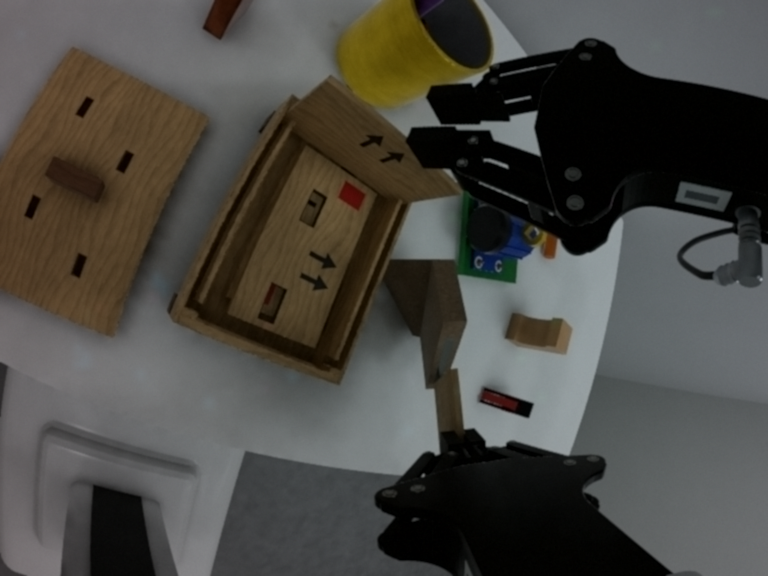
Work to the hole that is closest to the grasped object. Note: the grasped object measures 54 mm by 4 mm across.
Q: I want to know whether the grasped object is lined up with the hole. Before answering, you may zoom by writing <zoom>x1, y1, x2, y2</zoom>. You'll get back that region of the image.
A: <zoom>350, 310, 510, 470</zoom>
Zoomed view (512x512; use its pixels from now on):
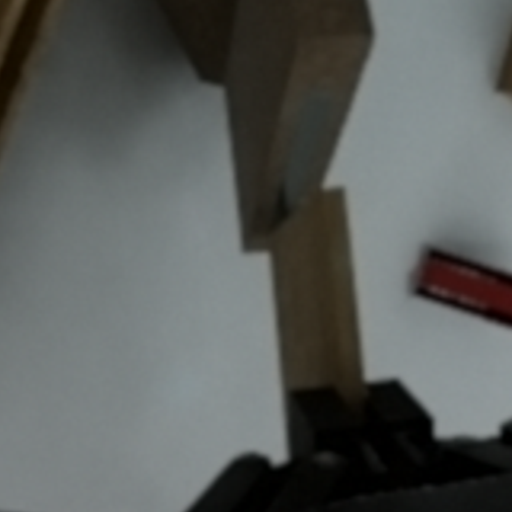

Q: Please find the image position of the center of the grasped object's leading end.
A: [301, 213]

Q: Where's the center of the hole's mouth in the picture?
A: [297, 171]

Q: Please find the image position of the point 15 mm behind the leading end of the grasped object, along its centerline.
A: [309, 293]

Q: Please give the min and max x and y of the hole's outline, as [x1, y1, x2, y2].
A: [267, 97, 333, 231]

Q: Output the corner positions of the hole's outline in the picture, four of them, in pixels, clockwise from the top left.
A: [306, 99], [333, 97], [289, 229], [267, 231]

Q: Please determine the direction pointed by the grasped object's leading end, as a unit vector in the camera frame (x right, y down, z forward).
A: [-0.06, -0.92, 0.39]

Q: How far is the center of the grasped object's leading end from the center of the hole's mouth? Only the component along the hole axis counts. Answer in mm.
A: 9 mm

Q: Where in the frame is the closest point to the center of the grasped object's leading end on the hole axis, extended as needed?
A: [303, 214]

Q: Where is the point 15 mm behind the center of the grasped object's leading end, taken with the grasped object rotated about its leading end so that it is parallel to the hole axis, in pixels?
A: [311, 288]

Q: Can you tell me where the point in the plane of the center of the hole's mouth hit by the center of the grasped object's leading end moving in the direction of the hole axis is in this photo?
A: [295, 171]

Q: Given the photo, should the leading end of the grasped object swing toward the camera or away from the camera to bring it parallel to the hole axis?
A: Away

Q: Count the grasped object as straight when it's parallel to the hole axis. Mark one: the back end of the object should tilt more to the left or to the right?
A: right

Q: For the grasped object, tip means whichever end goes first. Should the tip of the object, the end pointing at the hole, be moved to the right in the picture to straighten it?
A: No

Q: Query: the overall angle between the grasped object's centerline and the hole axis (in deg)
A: 16
